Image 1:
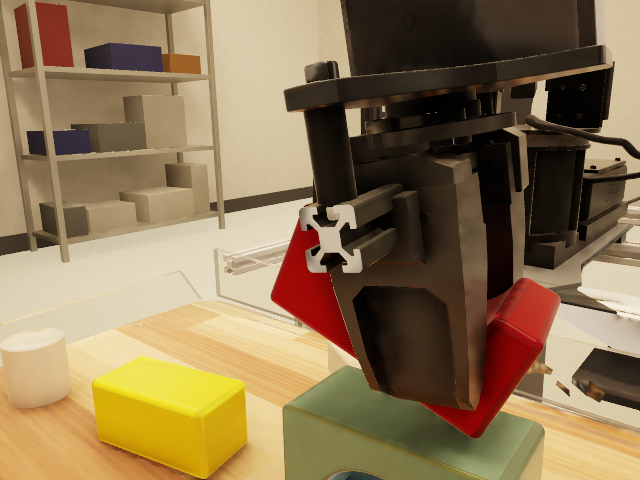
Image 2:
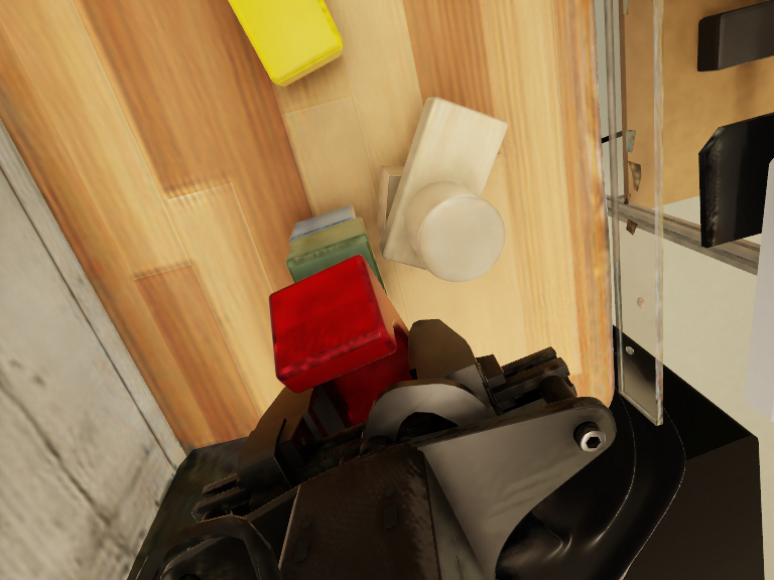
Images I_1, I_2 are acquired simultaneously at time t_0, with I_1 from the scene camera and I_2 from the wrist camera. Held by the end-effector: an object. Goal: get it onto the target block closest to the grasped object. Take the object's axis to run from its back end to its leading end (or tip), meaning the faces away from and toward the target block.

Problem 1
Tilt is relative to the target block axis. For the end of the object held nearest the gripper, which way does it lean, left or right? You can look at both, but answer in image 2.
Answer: right

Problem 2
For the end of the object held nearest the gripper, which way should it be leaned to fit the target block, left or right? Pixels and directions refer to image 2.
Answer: left

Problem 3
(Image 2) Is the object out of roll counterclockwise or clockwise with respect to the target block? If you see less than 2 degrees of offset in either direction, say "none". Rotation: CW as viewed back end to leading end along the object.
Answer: counterclockwise

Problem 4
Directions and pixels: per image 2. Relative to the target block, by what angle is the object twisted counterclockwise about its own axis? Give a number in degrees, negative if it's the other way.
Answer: 7

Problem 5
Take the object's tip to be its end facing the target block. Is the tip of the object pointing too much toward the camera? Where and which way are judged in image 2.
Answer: Yes

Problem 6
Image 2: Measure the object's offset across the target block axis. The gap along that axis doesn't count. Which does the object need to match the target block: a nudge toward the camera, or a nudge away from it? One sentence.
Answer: It needs a nudge away from the camera.

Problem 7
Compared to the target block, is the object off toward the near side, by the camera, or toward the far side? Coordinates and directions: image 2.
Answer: Toward the near side, 7 mm.
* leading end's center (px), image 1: (387, 341)
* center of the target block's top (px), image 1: (407, 412)
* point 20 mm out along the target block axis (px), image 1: (408, 340)
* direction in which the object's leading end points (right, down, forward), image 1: [-0.32, 0.83, 0.45]
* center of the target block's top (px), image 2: (354, 322)
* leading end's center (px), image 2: (354, 326)
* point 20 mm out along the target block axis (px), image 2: (357, 349)
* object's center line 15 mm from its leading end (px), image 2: (364, 363)
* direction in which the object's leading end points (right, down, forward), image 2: [-0.24, -0.71, 0.66]
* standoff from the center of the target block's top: 17 mm
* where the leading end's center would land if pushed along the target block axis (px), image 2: (352, 304)
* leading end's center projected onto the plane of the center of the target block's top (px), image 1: (387, 402)
